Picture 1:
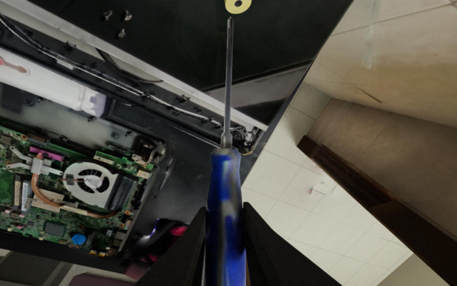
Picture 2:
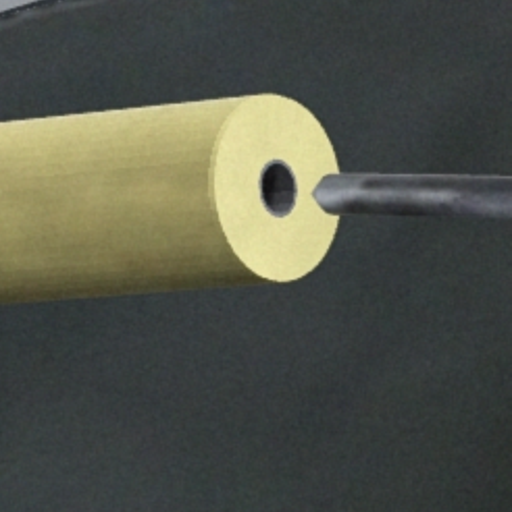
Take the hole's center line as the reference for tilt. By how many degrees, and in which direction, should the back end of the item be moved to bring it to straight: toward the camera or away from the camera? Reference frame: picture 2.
9°, away from the camera
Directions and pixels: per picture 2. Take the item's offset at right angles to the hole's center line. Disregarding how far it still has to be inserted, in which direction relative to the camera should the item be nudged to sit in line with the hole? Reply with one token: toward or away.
away
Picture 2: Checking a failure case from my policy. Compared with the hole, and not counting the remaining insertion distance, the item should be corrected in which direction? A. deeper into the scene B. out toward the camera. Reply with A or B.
A
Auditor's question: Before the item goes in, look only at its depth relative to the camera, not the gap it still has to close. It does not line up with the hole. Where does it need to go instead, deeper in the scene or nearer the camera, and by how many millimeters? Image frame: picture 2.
Deeper in the scene, 7 mm
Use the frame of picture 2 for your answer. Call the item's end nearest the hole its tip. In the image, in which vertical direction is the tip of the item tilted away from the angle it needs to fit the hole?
Up
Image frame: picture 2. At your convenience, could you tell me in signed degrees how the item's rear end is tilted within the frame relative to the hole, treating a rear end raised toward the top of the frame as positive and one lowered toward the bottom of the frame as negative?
-4°
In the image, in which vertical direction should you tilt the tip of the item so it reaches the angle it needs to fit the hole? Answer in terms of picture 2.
Down
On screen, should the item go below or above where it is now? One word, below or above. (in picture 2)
above
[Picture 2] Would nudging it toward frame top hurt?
No
